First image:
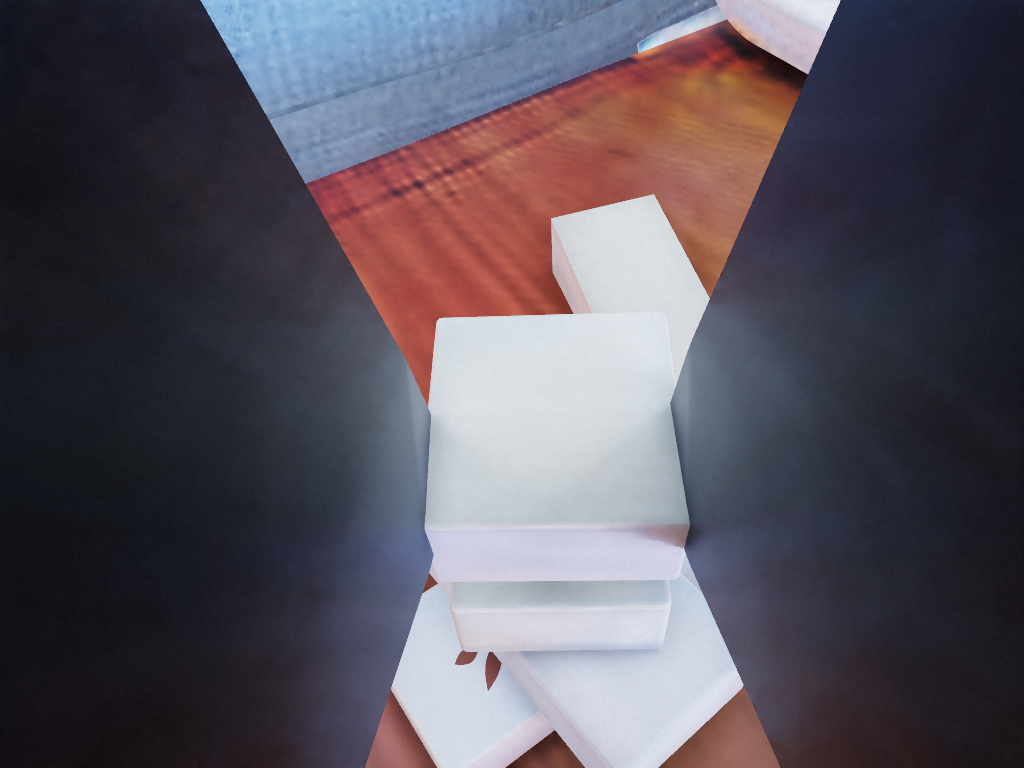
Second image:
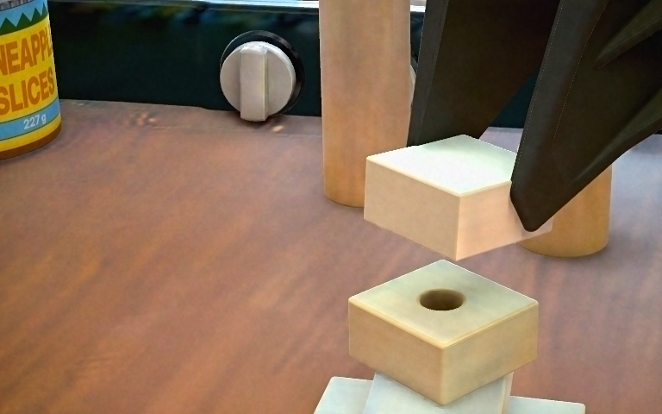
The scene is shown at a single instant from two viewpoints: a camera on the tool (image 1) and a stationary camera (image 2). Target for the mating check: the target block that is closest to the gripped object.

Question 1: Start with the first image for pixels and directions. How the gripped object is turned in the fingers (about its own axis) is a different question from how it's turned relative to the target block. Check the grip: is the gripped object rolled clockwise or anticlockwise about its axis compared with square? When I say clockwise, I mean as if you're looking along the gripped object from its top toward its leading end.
clockwise
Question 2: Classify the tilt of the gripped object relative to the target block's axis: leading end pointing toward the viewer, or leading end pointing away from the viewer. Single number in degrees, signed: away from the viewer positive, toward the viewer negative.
4
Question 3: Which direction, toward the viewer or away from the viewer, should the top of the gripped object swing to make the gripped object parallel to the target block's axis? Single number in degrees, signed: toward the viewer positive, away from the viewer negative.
-4
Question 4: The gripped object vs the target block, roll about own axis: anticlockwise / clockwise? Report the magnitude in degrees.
clockwise, 1°
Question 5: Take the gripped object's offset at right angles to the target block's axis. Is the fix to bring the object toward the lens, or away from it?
Away from the lens, 4.0 mm.
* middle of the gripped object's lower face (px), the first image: x=554, y=473
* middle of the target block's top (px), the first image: x=556, y=514
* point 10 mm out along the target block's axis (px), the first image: x=555, y=476
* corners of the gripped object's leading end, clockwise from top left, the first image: x=450, y=384, x=656, y=379, x=679, y=581, x=434, y=583
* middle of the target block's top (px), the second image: x=443, y=299
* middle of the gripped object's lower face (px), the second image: x=457, y=225
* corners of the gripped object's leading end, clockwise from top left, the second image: x=362, y=219, x=459, y=193, x=553, y=231, x=455, y=262
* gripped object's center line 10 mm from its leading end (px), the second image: x=460, y=182
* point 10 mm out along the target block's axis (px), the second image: x=443, y=258
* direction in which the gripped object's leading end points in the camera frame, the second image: [-0.03, 0.94, 0.35]
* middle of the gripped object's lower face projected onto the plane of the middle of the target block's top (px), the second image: x=456, y=293
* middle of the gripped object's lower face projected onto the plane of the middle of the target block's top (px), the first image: x=556, y=537
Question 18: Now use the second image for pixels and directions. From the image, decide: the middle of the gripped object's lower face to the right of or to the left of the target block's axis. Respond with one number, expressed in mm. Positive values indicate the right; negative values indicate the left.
2.9
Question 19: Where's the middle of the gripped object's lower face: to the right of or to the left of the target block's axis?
right
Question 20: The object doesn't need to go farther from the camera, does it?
No, it doesn't.
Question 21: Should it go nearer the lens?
Yes
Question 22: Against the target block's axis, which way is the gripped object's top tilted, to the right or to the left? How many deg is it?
right, 3°
